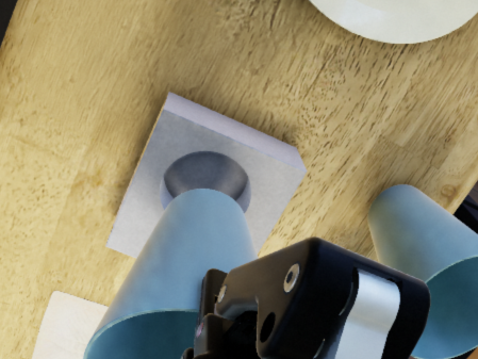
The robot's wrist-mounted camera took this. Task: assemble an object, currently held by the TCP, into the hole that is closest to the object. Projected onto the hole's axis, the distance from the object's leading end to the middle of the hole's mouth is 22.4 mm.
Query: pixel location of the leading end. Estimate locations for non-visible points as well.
(204, 224)
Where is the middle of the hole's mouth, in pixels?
(205, 193)
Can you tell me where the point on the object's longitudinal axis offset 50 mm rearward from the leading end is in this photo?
(199, 272)
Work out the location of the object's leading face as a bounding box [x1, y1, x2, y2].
[163, 187, 245, 257]
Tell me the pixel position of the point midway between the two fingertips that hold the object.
(229, 288)
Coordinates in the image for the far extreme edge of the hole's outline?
(204, 232)
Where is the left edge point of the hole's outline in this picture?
(159, 192)
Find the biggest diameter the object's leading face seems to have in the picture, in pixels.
82 px
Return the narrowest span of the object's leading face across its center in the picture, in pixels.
69 px
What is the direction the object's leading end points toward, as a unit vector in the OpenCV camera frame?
[0.02, -0.42, 0.91]
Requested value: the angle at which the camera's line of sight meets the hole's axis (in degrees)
27.6 deg
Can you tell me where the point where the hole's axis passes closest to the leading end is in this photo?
(205, 210)
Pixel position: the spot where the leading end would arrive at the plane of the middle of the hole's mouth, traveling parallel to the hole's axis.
(204, 206)
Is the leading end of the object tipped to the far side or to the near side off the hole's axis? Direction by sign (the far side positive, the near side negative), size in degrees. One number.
-0.6
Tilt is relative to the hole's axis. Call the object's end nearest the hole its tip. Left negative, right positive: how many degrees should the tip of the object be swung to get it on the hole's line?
-2.8°
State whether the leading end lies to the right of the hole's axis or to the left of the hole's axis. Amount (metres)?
0.000 m
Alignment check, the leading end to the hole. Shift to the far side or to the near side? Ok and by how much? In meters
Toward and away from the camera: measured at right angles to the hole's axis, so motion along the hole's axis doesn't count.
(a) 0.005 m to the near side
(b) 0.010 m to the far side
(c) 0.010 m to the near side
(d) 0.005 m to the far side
c
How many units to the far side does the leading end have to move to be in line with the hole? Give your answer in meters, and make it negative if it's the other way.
-0.010
